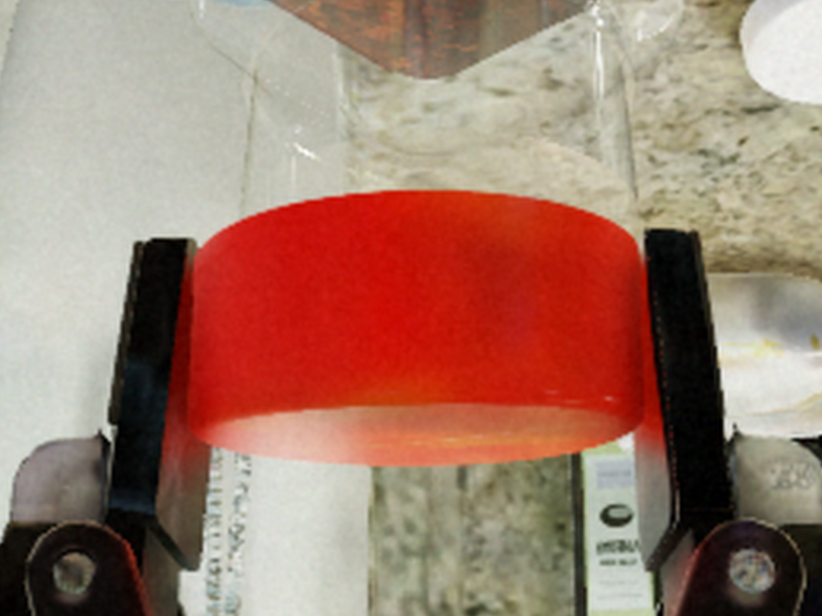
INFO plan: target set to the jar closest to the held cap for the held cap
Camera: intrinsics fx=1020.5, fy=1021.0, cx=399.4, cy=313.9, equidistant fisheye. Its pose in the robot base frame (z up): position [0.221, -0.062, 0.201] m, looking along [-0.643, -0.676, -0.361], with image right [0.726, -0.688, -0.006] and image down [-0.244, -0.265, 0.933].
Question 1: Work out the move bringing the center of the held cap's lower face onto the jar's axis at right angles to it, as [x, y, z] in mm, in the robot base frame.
[3.6, -0.2, 0.0]
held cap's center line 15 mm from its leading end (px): (418, 383)

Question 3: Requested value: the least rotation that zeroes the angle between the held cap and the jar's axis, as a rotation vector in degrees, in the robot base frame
[-5, 4, 0]
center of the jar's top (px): (438, 235)

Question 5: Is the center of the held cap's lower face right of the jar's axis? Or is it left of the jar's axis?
left

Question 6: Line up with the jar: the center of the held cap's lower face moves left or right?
right
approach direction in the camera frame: [0.01, -0.93, 0.36]

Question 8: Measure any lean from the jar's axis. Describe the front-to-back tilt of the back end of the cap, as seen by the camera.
Leaning away from the camera

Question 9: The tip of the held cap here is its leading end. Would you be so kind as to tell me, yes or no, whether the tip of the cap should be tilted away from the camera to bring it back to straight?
Yes
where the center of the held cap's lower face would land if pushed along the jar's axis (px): (416, 242)
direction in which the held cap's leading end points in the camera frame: [0.00, -0.97, 0.26]

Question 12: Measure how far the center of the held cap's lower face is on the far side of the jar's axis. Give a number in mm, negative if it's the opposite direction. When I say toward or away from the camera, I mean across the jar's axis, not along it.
2

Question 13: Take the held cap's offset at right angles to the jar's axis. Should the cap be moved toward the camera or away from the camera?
toward the camera
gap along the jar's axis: 3 mm

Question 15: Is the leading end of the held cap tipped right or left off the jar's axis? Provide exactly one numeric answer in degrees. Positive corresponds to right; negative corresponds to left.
0
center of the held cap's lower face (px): (416, 267)
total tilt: 6°
